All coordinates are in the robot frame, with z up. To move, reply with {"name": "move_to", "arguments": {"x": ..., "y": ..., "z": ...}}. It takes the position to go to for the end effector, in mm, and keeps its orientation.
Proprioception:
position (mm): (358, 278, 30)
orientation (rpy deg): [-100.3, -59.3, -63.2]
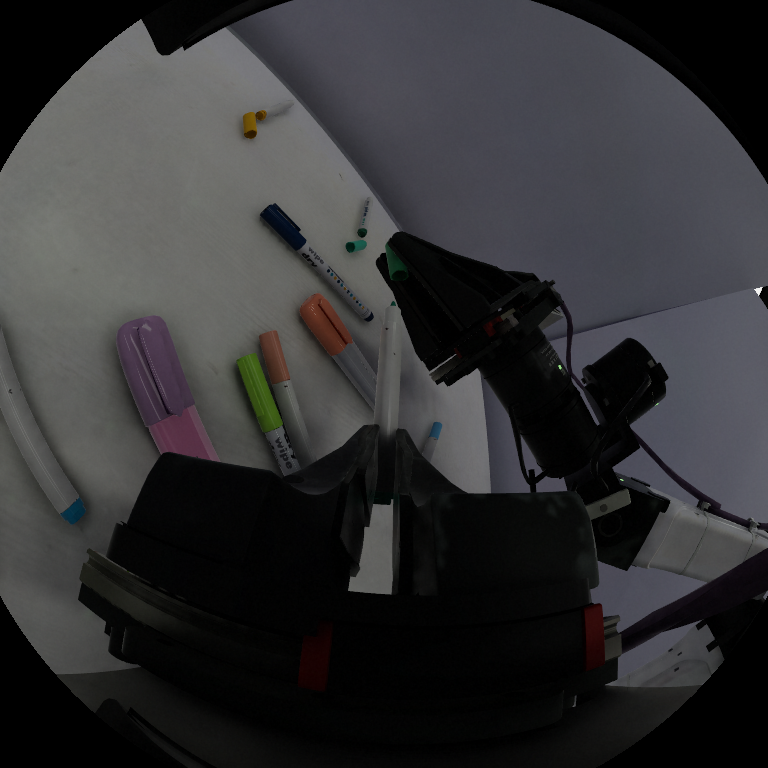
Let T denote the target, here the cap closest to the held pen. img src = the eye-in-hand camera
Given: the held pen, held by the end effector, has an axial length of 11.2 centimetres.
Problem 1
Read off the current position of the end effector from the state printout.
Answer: (358, 278, 30)
